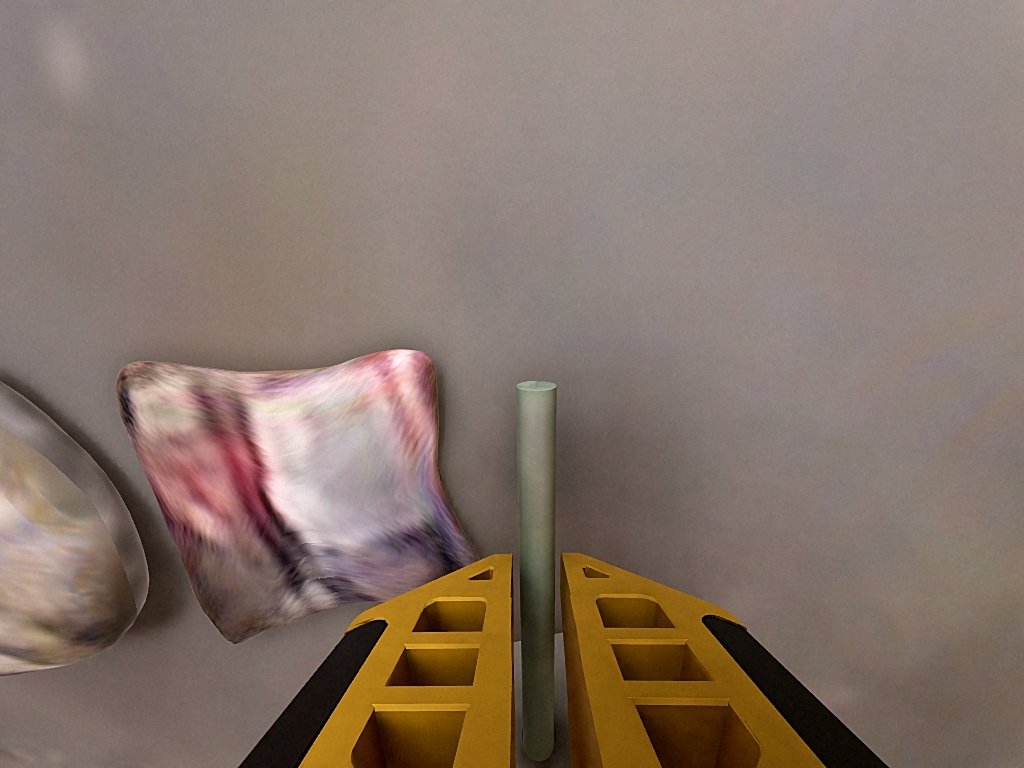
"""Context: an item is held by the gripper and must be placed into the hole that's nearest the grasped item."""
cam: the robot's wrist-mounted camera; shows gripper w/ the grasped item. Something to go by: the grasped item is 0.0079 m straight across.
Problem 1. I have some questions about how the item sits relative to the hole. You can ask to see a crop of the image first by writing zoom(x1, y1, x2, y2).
zoom(470, 618, 620, 768)
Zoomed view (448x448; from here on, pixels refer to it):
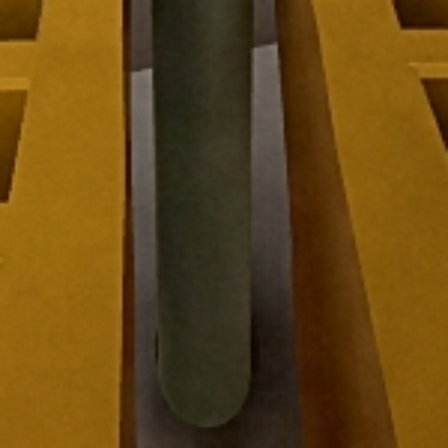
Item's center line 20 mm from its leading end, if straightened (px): (201, 218)
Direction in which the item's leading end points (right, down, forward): [0.02, 0.97, 0.25]
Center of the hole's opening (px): (207, 345)
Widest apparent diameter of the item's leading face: 108 px
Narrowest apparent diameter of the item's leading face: 90 px
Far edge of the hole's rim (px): (206, 284)
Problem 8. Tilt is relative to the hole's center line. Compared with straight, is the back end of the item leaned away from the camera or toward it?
Away from the camera
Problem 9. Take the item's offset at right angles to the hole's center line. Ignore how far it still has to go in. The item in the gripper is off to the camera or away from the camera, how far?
To the camera, 4 mm.
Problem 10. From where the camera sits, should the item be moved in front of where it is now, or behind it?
behind
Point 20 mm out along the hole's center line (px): (204, 197)
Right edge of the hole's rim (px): (260, 347)
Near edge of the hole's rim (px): (208, 413)
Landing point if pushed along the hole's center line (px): (204, 396)
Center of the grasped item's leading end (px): (204, 372)
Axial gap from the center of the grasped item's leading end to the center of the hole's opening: 3 mm
